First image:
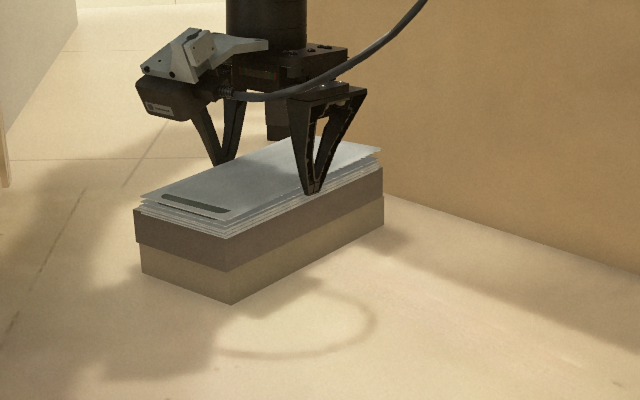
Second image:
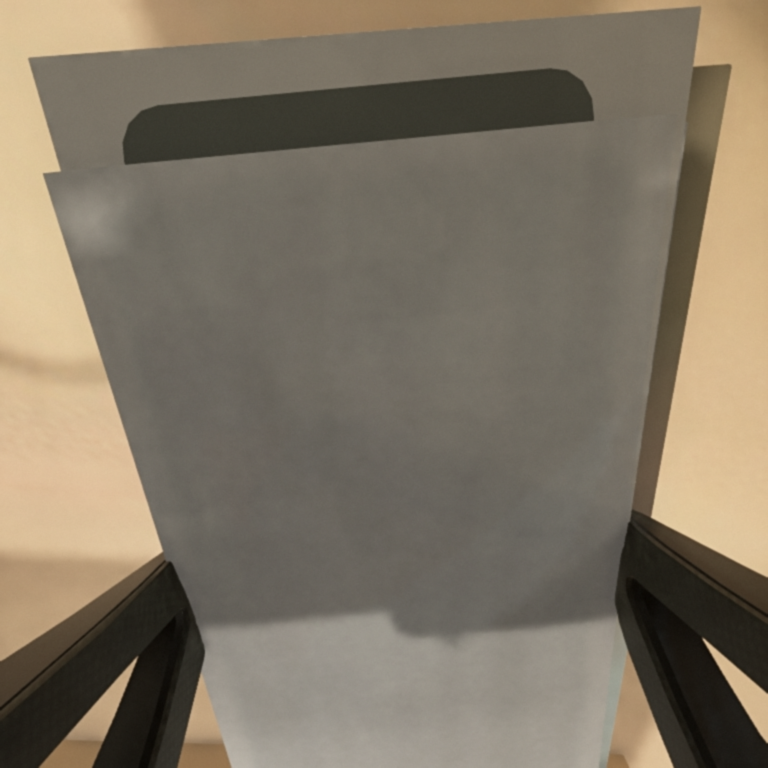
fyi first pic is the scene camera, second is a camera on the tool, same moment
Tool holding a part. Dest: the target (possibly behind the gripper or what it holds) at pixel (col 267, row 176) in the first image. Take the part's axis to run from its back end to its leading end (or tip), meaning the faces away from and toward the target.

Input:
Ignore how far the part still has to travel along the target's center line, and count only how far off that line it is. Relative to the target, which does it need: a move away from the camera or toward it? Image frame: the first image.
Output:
away
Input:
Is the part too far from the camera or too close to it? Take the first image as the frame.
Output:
Too close to the camera, by 5.5 mm.
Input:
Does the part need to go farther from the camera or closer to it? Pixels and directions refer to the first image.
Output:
Farther from the camera, by 5.5 mm.
